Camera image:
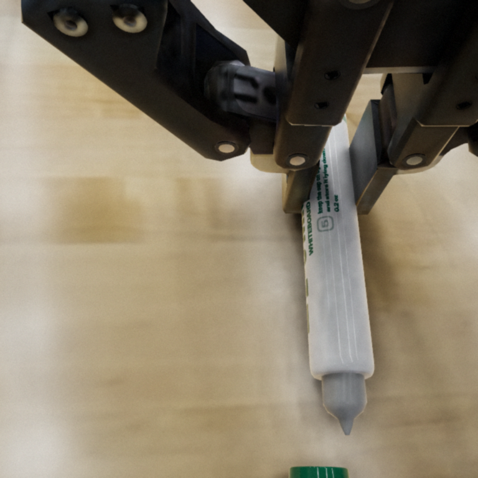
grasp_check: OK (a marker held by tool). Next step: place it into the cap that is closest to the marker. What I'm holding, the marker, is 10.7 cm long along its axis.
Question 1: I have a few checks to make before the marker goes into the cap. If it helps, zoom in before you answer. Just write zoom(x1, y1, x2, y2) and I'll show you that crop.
zoom(240, 258, 460, 478)
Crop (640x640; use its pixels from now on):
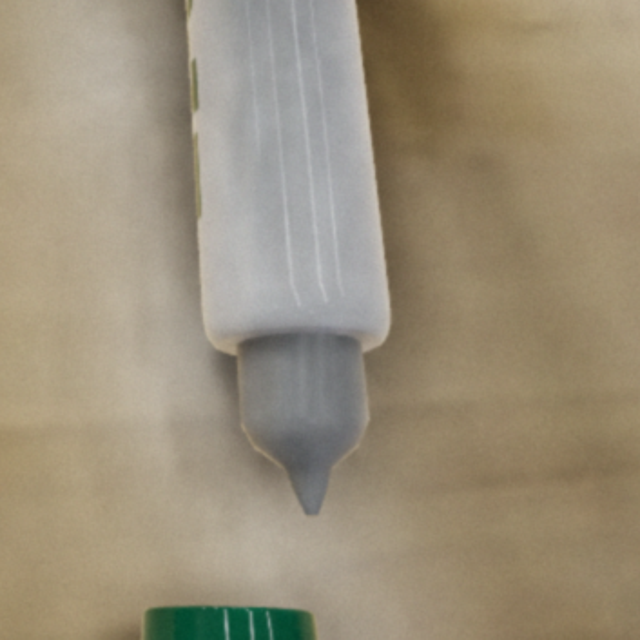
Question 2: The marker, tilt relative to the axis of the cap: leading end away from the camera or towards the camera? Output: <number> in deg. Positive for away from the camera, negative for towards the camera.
0.8
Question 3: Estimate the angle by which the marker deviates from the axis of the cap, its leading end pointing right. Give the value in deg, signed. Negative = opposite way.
0.4
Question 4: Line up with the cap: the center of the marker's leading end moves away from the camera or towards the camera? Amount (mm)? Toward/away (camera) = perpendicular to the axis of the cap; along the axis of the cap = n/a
Hard to tell from this view: probably between 3.0 mm towards and 9.0 mm away. I'd look again from closer, or from another side.
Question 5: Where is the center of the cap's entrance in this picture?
(227, 610)
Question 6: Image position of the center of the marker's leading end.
(312, 515)
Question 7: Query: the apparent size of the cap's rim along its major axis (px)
156
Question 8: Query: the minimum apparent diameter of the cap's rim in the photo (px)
8
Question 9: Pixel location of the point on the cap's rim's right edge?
(307, 612)
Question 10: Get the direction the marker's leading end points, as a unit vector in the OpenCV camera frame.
[-0.01, 0.89, -0.46]
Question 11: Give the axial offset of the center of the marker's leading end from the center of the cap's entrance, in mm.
7.8
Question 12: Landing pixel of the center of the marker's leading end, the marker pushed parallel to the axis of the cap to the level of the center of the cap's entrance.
(319, 611)
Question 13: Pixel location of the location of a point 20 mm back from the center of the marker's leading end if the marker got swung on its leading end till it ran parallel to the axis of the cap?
(295, 293)
